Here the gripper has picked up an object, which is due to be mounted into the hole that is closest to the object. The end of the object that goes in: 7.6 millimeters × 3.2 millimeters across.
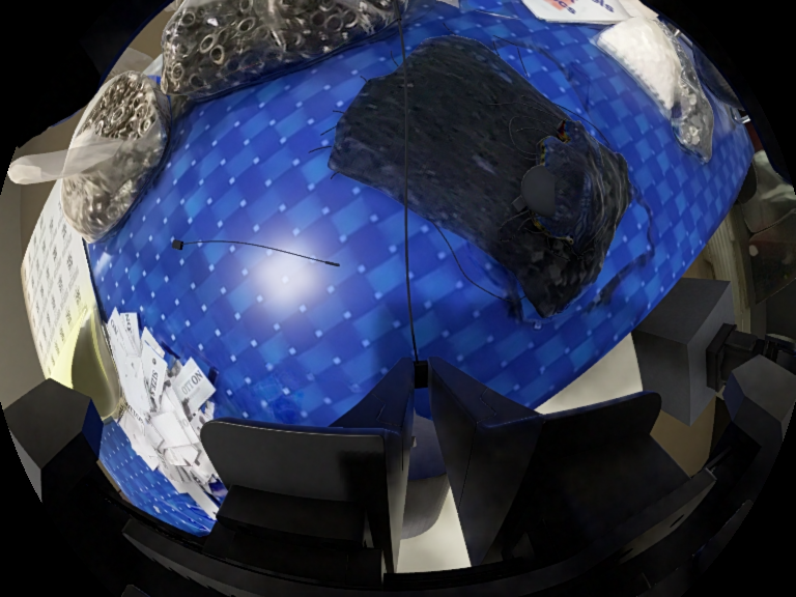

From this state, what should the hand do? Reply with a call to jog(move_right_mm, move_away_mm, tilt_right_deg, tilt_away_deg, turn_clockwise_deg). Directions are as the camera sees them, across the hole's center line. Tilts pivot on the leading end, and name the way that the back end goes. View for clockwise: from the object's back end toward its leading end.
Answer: jog(-3.2, -0.4, 8, 14, 6)
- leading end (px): (419, 386)
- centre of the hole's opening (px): (400, 439)
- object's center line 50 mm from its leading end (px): (421, 257)
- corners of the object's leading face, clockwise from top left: (410, 384), (427, 383), (429, 388), (411, 389)
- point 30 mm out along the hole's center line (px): (413, 376)
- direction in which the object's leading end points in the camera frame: [0.02, 0.95, 0.32]
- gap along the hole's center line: 2.62 cm
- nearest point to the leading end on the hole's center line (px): (411, 385)
